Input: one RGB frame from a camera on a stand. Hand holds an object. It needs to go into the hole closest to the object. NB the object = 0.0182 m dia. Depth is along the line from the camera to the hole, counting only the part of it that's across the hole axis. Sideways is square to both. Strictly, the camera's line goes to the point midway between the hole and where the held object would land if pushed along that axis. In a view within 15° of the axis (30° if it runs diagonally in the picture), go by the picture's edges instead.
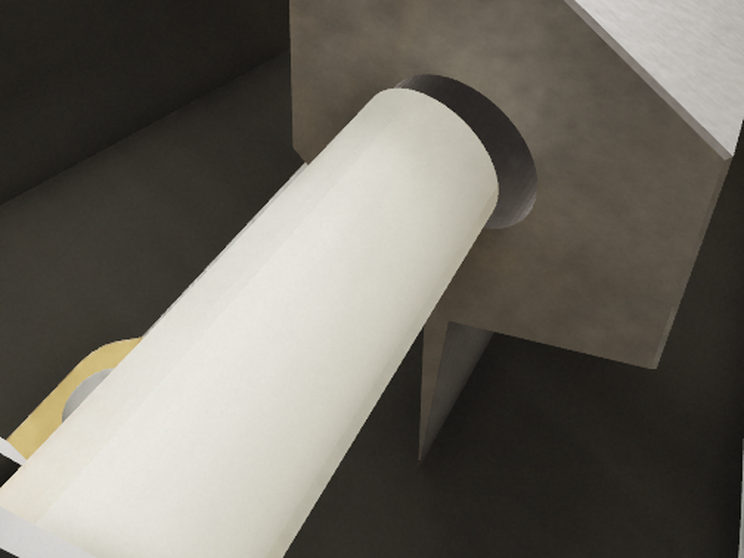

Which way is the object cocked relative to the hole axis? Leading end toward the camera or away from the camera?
toward
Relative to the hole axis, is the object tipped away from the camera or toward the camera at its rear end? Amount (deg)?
2.8° away
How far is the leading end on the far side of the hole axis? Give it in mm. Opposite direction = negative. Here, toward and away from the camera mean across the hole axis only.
-1.4
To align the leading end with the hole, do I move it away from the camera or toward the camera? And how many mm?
1.4 mm away
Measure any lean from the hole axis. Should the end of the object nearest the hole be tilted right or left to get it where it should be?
right
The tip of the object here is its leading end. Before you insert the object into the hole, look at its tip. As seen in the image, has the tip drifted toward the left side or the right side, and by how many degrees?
The left side, 2.8 degrees
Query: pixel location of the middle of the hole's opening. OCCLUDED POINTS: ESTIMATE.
(455, 152)
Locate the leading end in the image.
(429, 154)
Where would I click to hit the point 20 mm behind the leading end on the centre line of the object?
(311, 305)
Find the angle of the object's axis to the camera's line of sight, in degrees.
55.1
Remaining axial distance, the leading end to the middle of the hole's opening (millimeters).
4.0 mm
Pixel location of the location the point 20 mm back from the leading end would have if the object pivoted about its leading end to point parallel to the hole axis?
(306, 293)
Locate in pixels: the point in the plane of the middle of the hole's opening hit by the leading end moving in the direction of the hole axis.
(447, 134)
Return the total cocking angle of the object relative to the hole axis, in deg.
4.0
